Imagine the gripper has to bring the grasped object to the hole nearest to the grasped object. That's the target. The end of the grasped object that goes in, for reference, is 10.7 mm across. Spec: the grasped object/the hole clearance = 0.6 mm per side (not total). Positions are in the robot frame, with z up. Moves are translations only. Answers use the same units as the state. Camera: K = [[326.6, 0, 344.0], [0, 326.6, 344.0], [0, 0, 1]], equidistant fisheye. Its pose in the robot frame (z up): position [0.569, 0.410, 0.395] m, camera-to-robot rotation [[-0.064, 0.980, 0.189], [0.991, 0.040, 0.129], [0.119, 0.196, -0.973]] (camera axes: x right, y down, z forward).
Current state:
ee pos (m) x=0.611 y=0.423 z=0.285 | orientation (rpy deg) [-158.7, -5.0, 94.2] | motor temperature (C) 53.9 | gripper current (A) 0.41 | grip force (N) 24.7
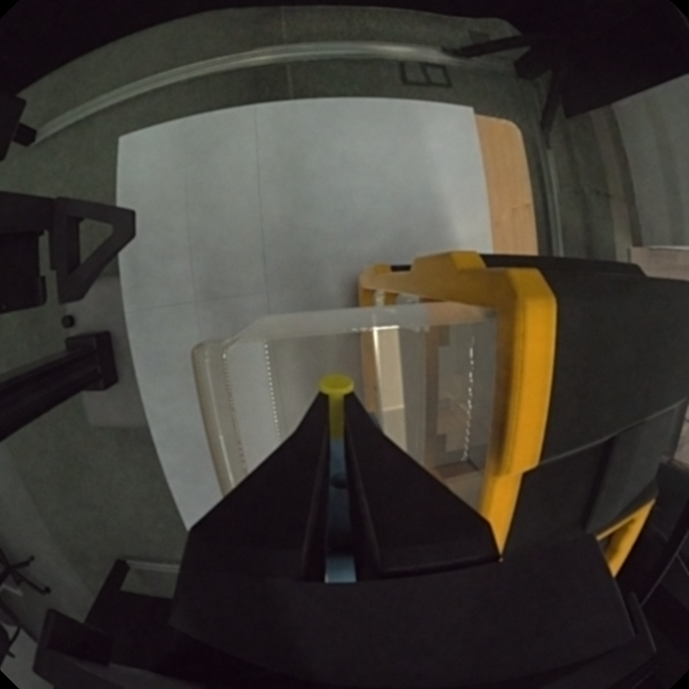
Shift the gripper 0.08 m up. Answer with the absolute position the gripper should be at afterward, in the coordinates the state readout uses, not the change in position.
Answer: x=0.611 y=0.423 z=0.365

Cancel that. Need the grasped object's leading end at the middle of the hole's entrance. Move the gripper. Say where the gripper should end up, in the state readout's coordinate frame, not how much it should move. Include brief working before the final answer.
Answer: Now at x=0.611 y=0.423 z=0.285
Move by x=0.021 y=0.005 z=-0.001
x: 0.611 + 0.021 = 0.632
y: 0.423 + 0.005 = 0.428
z: 0.285 - 0.001 = 0.284
So: x=0.632 y=0.428 z=0.284
